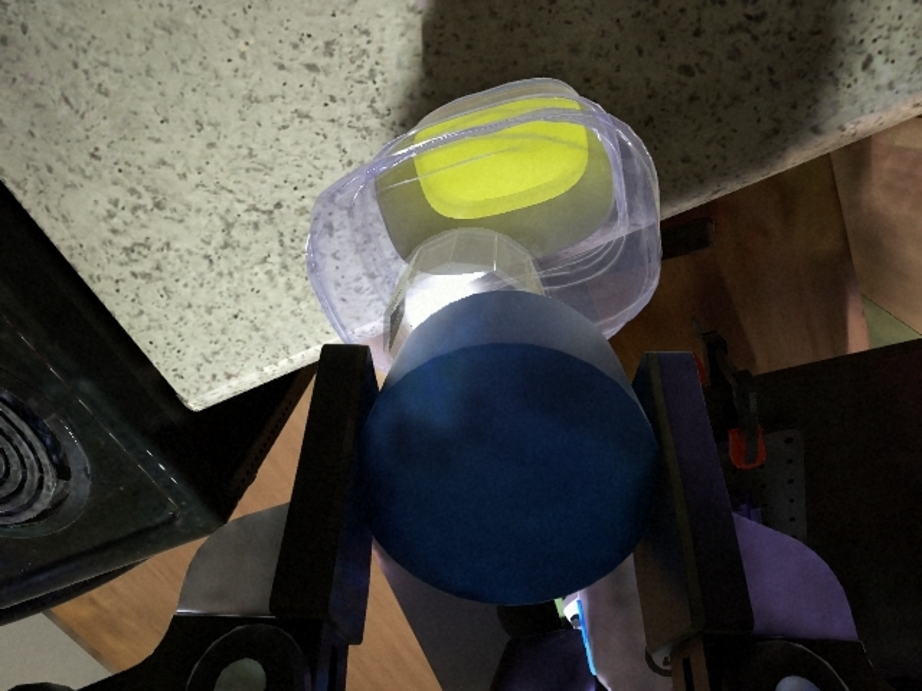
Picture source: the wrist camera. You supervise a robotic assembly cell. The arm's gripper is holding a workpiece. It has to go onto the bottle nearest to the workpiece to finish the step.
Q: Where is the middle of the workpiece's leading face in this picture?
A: x=504, y=401
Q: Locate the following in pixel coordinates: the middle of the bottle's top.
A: x=465, y=341
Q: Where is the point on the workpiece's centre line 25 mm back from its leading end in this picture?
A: x=505, y=484
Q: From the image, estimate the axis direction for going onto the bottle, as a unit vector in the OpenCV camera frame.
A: [0.07, -0.46, 0.88]
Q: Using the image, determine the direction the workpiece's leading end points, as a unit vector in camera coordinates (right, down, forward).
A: [0.06, -0.36, 0.93]
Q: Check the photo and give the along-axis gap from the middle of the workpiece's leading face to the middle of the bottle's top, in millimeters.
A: 22.7 mm
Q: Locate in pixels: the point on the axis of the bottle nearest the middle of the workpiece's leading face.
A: x=457, y=399
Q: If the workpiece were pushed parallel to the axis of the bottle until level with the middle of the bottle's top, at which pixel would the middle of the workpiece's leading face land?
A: x=504, y=342
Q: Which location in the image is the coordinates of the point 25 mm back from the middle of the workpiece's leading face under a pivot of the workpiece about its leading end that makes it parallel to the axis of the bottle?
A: x=504, y=500
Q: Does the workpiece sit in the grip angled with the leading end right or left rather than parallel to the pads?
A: Right
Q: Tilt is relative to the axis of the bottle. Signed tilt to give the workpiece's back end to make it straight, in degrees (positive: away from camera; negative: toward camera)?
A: +6.4°
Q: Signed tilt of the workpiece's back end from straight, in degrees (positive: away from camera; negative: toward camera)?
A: -6.4°
